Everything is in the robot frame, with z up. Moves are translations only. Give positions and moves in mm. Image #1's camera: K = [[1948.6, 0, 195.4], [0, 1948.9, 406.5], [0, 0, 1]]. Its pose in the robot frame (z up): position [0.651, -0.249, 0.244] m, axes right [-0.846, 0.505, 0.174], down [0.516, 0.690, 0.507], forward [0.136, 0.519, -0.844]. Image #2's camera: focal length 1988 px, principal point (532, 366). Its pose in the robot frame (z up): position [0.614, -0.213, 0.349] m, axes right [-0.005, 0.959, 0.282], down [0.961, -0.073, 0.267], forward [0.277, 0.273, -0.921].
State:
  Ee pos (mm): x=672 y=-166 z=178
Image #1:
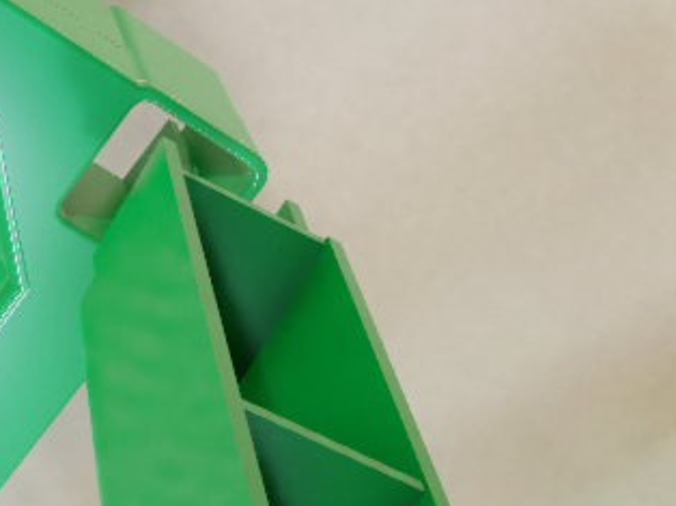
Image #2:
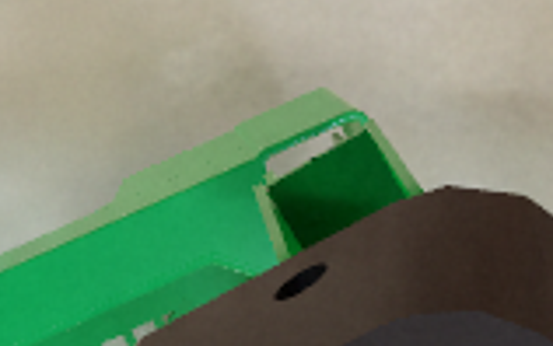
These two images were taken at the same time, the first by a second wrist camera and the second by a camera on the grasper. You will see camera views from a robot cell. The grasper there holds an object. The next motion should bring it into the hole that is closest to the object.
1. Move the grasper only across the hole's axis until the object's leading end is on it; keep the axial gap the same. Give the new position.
x=674 y=-164 z=178
